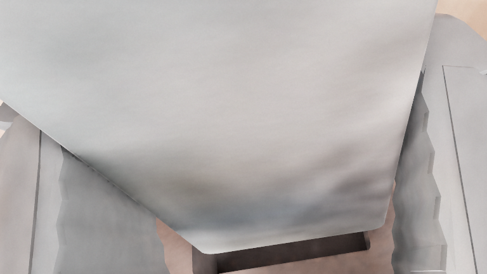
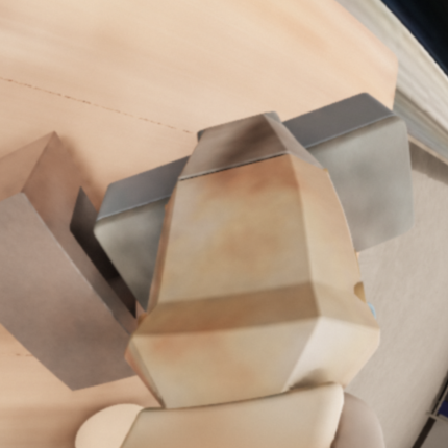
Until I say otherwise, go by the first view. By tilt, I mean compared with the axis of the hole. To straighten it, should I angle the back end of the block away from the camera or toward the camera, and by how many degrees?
Away from the camera, 7 degrees
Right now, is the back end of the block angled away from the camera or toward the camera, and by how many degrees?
Toward the camera, 7 degrees
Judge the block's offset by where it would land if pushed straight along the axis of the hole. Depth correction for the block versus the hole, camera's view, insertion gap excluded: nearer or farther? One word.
nearer
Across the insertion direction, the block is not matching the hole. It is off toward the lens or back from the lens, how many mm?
Back from the lens, 2 mm.
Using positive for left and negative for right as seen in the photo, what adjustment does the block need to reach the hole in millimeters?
+6 mm
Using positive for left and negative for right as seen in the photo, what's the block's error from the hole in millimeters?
-6 mm
